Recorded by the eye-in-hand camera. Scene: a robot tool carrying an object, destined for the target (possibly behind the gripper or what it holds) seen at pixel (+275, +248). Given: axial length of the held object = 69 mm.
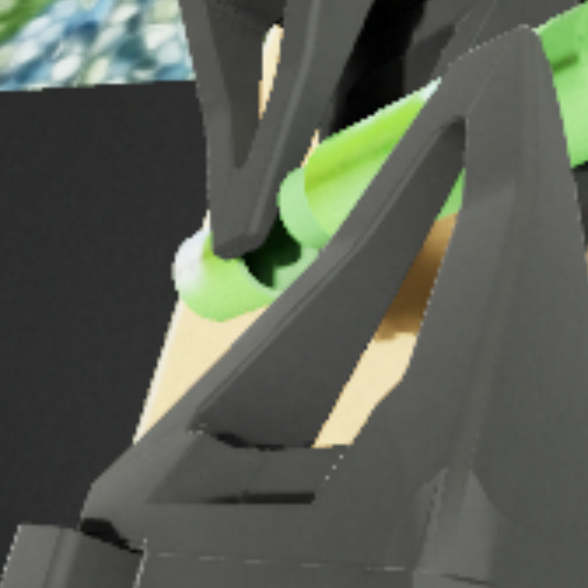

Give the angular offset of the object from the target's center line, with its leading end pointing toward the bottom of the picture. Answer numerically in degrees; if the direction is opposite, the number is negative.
-1
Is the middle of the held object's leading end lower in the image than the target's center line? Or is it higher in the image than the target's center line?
Higher
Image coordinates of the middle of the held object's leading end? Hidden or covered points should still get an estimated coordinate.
(314, 208)
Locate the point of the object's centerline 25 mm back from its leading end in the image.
(408, 164)
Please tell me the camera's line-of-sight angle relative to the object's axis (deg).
40
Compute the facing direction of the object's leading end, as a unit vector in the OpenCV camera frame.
[-0.63, 0.30, 0.72]
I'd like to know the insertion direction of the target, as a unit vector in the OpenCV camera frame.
[-0.61, 0.31, 0.73]
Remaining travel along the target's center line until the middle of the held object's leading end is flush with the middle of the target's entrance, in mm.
18.1 mm
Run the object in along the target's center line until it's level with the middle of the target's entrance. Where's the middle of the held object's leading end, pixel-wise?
(259, 235)
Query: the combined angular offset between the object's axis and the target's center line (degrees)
1
